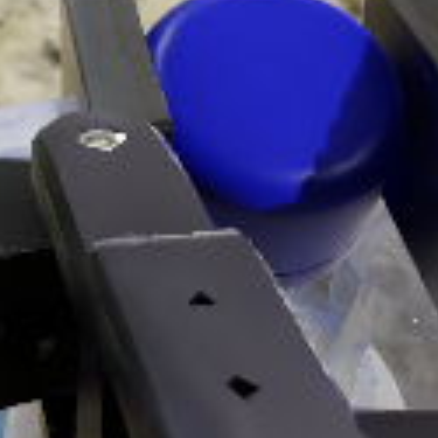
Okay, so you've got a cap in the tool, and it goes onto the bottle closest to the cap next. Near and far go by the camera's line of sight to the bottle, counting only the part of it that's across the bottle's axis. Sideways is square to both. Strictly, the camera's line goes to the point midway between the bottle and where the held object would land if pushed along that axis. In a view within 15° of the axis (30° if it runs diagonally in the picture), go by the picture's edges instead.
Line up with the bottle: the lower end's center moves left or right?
right
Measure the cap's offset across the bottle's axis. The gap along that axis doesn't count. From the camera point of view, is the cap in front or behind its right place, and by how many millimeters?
Behind, 3.9 mm
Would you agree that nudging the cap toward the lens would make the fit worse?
No
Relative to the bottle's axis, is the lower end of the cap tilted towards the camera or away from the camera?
away
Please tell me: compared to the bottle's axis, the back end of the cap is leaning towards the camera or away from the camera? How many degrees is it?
7° towards
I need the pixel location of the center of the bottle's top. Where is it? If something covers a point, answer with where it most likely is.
(277, 285)
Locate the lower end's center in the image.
(240, 178)
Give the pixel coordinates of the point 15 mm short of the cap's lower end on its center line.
(263, 106)
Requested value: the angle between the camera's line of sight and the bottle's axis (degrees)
36
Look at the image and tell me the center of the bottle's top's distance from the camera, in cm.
18.0 cm
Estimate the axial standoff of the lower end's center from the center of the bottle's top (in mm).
11.6
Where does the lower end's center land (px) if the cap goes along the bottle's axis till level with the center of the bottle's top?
(223, 237)
